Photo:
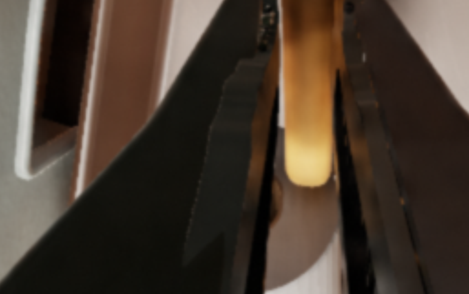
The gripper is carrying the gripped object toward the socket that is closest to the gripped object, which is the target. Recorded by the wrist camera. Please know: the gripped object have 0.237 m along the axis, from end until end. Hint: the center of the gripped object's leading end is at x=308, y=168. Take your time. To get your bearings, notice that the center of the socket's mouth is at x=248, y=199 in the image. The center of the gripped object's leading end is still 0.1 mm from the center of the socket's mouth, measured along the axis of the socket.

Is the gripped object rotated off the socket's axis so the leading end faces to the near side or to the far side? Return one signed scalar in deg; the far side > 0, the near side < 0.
1

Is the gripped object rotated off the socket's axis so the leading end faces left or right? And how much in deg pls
1 deg left

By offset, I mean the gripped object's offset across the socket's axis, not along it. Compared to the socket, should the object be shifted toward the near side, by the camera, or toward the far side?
Toward the near side, 4 mm.

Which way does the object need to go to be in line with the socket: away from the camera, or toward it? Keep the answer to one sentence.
It needs to go toward the camera.

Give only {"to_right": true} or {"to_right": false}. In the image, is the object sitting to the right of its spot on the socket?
{"to_right": true}

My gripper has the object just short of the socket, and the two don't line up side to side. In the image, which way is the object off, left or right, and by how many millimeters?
Right, 9 mm
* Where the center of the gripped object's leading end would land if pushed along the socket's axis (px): x=308, y=169
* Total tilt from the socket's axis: 2 deg
